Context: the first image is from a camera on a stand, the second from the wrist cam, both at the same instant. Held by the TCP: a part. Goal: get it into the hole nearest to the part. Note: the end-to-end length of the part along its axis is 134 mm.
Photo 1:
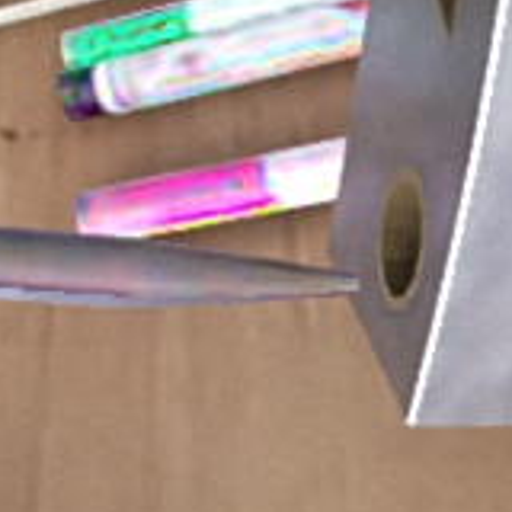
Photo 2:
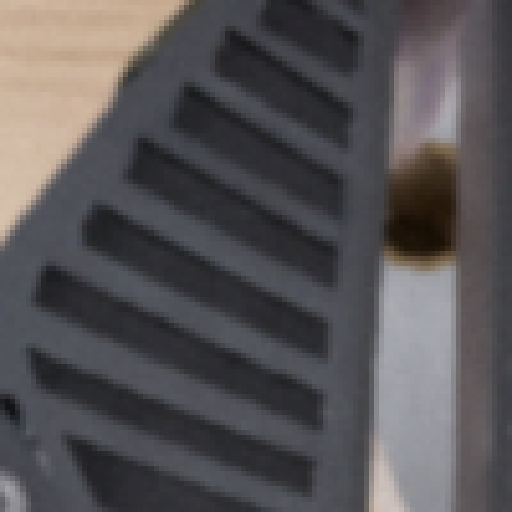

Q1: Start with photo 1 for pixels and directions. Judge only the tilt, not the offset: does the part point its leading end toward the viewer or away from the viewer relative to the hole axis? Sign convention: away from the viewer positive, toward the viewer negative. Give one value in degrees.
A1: 0
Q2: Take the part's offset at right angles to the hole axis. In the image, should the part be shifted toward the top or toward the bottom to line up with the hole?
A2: Toward the top
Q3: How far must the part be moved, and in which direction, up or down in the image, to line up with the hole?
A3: 4.7 mm up
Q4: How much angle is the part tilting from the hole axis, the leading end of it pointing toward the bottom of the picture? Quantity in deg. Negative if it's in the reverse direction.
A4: 0
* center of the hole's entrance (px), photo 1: [400, 237]
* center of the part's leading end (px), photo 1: [355, 284]
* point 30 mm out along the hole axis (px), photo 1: [93, 219]
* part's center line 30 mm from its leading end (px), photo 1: [45, 265]
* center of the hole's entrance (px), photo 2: [422, 203]
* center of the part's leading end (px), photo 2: [395, 160]
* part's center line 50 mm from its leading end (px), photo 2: [429, 5]
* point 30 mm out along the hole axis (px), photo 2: [443, 130]
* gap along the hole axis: 4.1 mm
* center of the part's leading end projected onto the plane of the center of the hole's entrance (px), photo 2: [393, 169]
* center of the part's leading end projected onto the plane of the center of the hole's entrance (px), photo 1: [395, 285]
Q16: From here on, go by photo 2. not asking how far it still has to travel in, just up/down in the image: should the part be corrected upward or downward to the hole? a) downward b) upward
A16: a
